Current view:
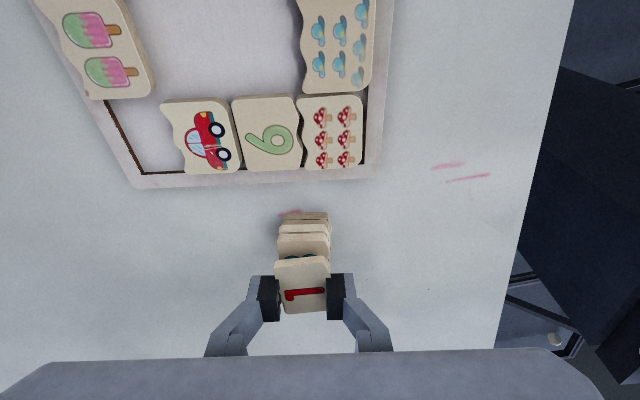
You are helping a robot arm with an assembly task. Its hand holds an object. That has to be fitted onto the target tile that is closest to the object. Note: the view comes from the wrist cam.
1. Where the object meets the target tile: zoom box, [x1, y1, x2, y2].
[260, 200, 380, 320]
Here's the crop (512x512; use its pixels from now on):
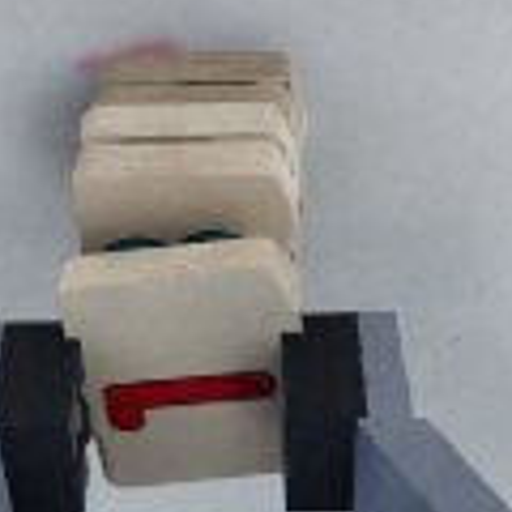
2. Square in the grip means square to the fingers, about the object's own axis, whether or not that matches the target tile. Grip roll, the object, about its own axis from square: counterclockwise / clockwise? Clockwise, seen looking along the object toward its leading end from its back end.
counterclockwise
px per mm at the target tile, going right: 7.6
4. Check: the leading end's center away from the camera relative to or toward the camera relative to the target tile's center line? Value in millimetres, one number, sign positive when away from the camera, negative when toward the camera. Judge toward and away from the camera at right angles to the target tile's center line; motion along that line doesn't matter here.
3.6
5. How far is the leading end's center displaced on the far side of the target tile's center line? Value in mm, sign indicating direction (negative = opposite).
3.6
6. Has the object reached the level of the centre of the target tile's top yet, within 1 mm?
no
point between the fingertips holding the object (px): (185,341)
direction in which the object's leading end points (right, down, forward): [-0.02, -0.50, 0.86]
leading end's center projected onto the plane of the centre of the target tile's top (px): (198,288)
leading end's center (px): (195,350)
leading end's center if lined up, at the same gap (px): (188,332)
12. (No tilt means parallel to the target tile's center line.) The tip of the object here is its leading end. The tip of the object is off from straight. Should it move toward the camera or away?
toward
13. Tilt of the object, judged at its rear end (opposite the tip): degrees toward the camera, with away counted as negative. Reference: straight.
7.8°
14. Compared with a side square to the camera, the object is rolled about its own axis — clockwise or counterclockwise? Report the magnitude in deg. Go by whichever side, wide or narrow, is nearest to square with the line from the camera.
counterclockwise, 9.6°
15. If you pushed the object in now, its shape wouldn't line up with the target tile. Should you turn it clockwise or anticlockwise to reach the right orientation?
Turn it clockwise.
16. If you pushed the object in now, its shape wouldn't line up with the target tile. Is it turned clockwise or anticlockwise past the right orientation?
It's turned anticlockwise past it.
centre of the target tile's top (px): (191,270)
